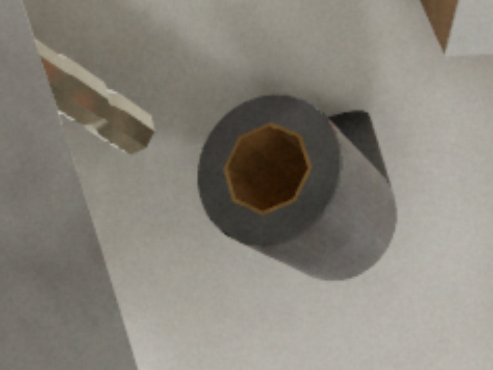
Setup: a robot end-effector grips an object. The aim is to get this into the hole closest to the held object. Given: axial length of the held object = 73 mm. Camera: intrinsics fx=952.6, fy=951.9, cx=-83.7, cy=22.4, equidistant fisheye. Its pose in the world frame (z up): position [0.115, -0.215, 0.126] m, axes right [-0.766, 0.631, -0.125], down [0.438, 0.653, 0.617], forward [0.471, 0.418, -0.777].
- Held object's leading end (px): (134,132)
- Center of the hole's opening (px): (266,168)
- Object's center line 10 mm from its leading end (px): (95,106)
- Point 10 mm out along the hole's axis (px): (242,150)
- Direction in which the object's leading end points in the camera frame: [0.67, 0.41, 0.62]
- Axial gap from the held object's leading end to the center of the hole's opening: 14.3 mm
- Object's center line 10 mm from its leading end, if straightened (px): (98,110)
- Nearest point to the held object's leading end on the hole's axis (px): (230,141)
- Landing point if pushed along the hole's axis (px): (178,158)
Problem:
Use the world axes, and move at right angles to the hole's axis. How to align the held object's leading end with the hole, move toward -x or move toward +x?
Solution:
-x
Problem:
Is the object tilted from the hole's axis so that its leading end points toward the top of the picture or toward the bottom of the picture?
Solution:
Down
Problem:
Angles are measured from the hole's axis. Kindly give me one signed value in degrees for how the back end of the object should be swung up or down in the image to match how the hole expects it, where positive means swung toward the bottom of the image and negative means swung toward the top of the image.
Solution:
+4°
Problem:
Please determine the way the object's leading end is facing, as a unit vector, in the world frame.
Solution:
[-0.04, 0.95, -0.31]
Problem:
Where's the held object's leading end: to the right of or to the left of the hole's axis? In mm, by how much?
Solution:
Left, 13.4 mm
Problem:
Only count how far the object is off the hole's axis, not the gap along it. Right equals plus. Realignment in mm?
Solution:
13.4 mm
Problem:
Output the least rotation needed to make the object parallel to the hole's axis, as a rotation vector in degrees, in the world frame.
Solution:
[-5, -1, -2]
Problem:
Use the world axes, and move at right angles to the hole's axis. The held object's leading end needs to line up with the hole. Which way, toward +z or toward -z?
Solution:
+z
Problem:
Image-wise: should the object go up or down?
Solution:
Down
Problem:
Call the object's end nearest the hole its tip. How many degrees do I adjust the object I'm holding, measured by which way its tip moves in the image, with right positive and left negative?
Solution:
-3°
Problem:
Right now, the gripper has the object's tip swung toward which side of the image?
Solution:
Right
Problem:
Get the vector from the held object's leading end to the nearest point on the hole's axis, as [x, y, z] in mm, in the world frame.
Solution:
[-12.4, 2.7, 6.4]
